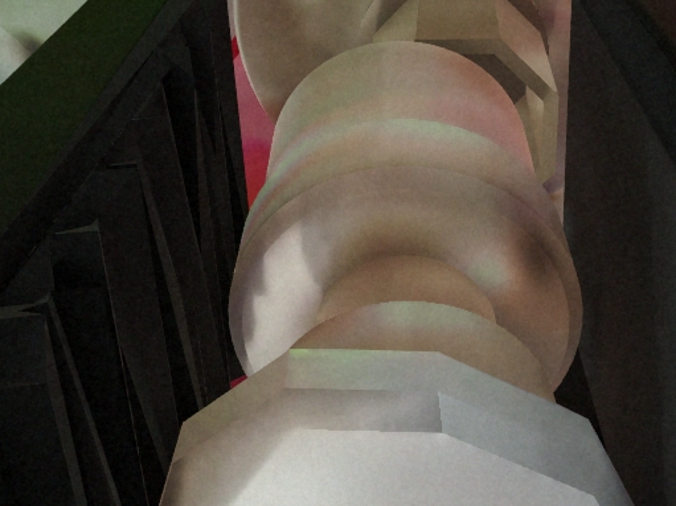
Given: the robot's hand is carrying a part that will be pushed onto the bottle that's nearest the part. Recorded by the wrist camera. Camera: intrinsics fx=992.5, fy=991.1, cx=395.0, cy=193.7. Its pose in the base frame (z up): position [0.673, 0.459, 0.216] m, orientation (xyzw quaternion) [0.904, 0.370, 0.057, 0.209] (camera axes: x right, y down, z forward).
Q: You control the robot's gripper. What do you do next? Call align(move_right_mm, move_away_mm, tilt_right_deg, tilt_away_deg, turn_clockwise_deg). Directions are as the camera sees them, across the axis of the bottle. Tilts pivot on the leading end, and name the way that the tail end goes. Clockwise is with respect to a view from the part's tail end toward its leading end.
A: align(5.3, -1.6, -2, -3, 0)
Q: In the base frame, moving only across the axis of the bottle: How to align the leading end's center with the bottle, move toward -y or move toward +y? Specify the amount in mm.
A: +y, 4.7 mm
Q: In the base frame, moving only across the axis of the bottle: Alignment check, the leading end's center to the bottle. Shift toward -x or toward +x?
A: +x
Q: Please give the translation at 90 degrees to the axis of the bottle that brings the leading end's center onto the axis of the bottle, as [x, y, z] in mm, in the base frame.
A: [2.9, 4.7, 0.0]
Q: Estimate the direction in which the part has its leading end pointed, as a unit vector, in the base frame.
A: [-0.07, 0.02, -1.00]
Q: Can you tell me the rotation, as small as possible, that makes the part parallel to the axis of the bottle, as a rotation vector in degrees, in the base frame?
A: [-1, -4, 0]
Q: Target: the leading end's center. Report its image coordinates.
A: (399, 163)
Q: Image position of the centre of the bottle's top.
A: (457, 136)
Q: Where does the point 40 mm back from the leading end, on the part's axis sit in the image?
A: (391, 476)
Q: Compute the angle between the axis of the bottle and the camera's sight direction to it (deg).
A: 22°
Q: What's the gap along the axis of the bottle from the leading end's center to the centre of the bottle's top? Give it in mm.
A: 3.3 mm
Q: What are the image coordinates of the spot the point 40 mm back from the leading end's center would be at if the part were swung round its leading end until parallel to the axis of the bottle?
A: (365, 444)
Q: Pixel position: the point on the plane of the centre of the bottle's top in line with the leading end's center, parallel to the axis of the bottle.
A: (401, 149)
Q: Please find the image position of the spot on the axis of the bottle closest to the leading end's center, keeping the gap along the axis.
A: (457, 150)
